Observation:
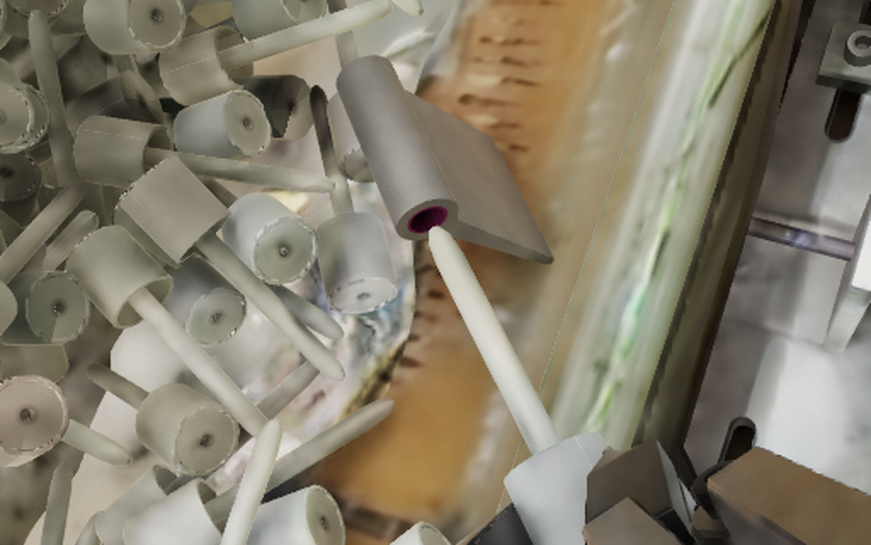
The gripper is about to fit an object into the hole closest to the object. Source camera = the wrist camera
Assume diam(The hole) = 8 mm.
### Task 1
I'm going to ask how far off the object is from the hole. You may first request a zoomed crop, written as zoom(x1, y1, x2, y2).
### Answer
zoom(350, 150, 560, 360)
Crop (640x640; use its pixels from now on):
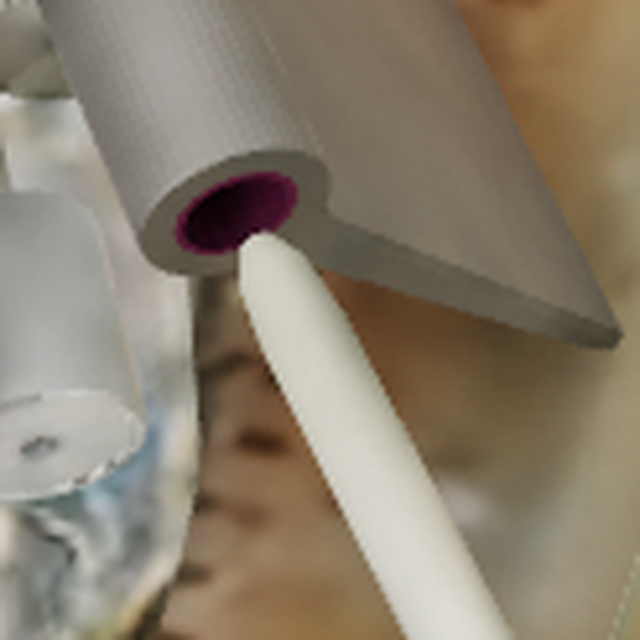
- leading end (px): [255, 238]
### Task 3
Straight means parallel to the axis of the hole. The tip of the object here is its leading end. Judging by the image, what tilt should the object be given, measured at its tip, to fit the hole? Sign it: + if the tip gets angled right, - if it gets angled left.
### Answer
3°
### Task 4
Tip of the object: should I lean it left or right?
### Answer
Right.
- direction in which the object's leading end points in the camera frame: [-0.40, -0.81, 0.43]
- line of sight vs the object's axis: 62 degrees
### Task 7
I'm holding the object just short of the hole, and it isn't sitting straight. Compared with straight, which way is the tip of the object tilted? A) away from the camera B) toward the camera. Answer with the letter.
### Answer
B
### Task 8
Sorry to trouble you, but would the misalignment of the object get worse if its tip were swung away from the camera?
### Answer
No
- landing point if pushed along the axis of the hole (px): [223, 168]
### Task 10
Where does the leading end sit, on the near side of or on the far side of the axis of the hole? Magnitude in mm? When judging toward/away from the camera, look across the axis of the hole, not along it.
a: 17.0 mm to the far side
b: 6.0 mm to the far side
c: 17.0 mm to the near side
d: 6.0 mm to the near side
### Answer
d
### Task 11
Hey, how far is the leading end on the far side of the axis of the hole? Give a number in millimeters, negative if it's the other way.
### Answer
-6.0
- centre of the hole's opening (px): [236, 214]
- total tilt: 4 degrees
